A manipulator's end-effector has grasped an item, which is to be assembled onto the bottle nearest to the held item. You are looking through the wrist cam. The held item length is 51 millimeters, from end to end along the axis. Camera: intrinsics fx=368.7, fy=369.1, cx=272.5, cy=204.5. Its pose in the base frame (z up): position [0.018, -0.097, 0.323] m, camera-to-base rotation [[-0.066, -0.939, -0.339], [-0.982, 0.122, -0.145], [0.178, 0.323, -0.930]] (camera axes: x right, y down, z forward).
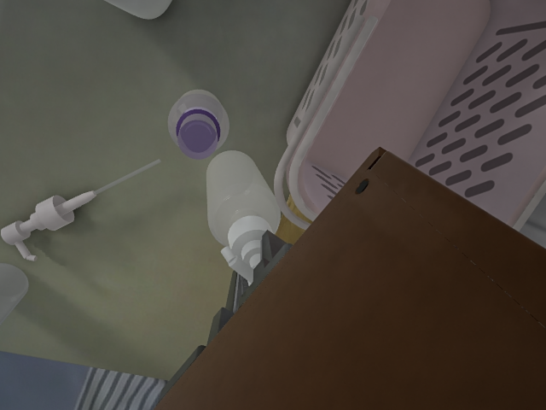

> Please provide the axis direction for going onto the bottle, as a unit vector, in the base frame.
[0.00, 0.00, -1.00]

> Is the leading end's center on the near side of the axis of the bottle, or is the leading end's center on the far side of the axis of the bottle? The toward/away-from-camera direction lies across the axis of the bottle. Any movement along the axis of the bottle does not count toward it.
Far side

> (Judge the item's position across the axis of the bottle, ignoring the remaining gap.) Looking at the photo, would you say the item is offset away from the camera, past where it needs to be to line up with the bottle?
Yes

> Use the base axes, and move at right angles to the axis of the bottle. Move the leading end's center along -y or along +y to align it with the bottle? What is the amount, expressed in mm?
+y, 0.2 mm

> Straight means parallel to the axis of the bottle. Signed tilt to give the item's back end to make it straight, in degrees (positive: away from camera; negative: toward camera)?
-7°

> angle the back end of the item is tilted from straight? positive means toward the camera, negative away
-7°

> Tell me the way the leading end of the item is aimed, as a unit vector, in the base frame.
[0.12, 0.02, -0.99]

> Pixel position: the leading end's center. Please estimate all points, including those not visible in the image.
(249, 234)

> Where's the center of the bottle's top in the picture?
(247, 225)

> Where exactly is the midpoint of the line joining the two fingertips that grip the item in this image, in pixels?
(262, 260)

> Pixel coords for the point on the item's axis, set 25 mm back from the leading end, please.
(257, 259)

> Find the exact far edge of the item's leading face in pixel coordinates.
(255, 251)

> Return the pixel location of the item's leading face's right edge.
(270, 228)

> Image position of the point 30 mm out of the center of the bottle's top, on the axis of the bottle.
(253, 247)

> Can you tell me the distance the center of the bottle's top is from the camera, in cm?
21.9 cm

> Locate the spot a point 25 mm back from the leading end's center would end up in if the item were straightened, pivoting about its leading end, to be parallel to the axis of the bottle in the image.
(255, 254)

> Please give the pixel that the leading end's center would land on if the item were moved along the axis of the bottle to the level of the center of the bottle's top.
(247, 228)

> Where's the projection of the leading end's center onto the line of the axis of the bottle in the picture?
(249, 231)
